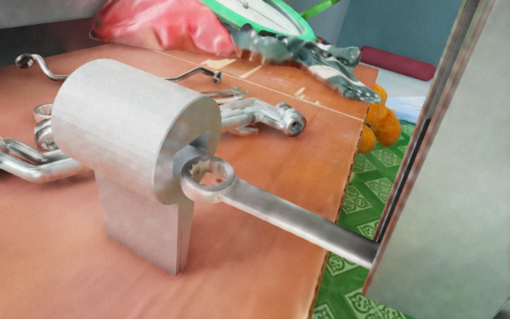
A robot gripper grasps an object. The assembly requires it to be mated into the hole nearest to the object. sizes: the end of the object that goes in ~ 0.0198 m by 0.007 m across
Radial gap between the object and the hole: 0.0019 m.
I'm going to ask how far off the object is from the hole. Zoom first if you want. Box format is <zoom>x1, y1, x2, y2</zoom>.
<zoom>90, 50, 350, 310</zoom>
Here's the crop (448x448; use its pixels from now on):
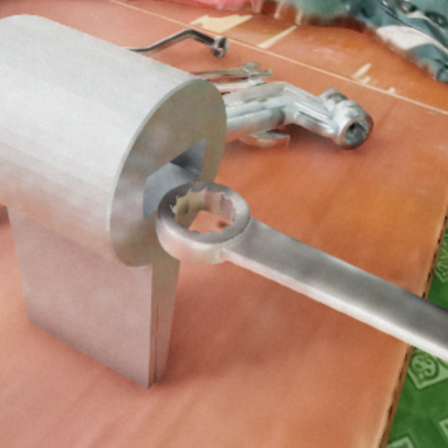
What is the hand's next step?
Roll the object 5.5° clockwise, as seen from its rear end. Shift the object 6.4 mm up in the image and 3.7 mm away from the camera. Then slide it straight in.
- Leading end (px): (164, 203)
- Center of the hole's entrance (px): (175, 176)
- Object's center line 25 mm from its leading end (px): (266, 250)
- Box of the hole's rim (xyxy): [142, 136, 206, 221]
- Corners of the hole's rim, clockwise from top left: (144, 179), (206, 136), (201, 173), (142, 221)
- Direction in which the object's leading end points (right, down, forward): [-0.89, -0.38, 0.25]
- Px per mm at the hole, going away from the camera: 2.0
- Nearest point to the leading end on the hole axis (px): (183, 179)
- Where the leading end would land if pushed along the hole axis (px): (156, 199)
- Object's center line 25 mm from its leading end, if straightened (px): (266, 250)
